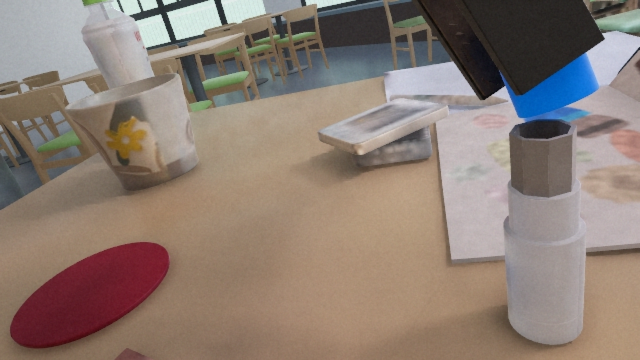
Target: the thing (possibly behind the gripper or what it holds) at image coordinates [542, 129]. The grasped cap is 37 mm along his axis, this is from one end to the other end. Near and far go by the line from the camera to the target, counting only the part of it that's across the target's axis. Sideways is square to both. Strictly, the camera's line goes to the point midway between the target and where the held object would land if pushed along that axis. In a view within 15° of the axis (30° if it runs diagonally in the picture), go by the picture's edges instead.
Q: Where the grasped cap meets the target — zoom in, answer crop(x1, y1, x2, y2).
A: crop(450, 0, 640, 190)
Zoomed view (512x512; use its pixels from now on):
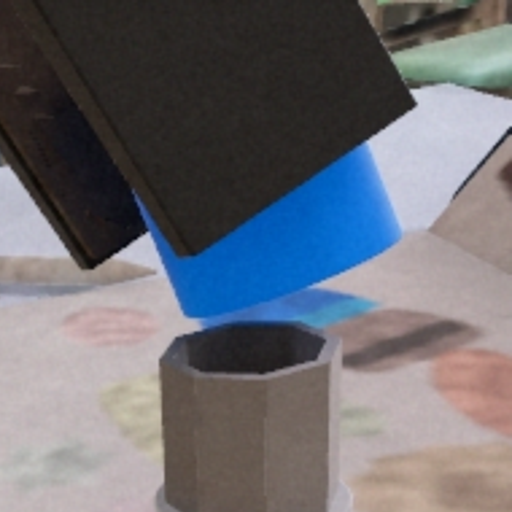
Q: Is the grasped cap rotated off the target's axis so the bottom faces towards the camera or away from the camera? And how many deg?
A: towards, 9°
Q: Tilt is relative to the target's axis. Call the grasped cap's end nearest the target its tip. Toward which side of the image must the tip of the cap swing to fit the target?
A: Left
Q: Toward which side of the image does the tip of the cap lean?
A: Right
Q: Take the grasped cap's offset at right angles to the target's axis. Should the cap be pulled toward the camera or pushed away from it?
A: pulled
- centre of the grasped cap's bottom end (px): (288, 276)
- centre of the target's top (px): (248, 348)
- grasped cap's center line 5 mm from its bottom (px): (273, 238)
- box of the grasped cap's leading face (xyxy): [184, 232, 403, 319]
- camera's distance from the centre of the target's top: 14.8 cm
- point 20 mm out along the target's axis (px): (246, 177)
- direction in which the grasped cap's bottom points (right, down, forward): [0.43, 0.90, 0.11]
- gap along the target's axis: 4.8 mm
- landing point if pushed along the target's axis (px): (288, 314)
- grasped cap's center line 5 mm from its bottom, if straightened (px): (288, 236)
